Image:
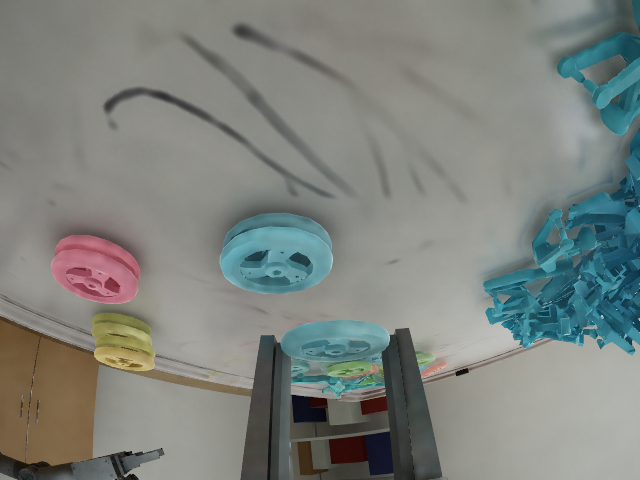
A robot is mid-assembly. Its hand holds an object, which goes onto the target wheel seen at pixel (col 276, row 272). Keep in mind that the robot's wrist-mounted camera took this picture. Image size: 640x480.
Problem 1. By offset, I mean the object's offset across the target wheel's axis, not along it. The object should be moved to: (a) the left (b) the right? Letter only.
a
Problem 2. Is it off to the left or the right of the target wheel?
right
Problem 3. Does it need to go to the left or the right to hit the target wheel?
left
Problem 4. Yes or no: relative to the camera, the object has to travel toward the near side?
Yes
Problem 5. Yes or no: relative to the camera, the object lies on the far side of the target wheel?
Yes
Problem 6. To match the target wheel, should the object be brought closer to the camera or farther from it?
Closer
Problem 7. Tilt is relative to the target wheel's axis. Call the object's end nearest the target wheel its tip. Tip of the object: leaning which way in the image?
Right
